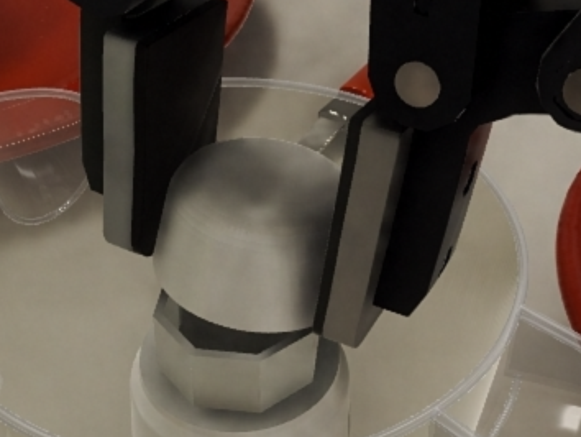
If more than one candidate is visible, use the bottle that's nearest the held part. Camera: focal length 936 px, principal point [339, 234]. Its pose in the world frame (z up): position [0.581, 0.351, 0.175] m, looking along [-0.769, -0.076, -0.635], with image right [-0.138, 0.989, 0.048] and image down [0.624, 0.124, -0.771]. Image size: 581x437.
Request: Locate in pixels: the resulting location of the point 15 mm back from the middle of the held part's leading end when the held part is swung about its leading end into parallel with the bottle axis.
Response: [256, 186]
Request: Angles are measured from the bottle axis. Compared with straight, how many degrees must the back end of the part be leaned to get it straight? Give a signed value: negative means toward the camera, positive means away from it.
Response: -3°
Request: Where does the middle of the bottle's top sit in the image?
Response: [238, 300]
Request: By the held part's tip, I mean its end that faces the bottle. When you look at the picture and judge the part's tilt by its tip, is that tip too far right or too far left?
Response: The tip is too far left.
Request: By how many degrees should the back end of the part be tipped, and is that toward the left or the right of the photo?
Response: 7°, toward the left.
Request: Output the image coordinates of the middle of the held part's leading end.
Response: [256, 263]
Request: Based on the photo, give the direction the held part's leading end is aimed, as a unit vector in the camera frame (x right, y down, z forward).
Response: [-0.16, 0.80, 0.57]
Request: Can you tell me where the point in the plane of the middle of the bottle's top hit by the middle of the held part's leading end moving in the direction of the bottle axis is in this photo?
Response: [257, 276]
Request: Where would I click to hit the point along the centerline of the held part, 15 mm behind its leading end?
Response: [268, 183]
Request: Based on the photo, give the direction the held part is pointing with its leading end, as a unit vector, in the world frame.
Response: [0.08, -0.11, -0.99]
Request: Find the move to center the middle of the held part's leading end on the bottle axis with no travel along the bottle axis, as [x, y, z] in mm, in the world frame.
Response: [5.9, -1.6, 0.0]
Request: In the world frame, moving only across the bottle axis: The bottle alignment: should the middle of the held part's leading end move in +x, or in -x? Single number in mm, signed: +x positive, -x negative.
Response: 5.9
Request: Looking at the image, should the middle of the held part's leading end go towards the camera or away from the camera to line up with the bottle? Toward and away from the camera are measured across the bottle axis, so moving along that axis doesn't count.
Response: Towards
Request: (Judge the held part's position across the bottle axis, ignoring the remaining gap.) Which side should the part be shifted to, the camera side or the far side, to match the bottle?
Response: The camera side, 5.4 mm.
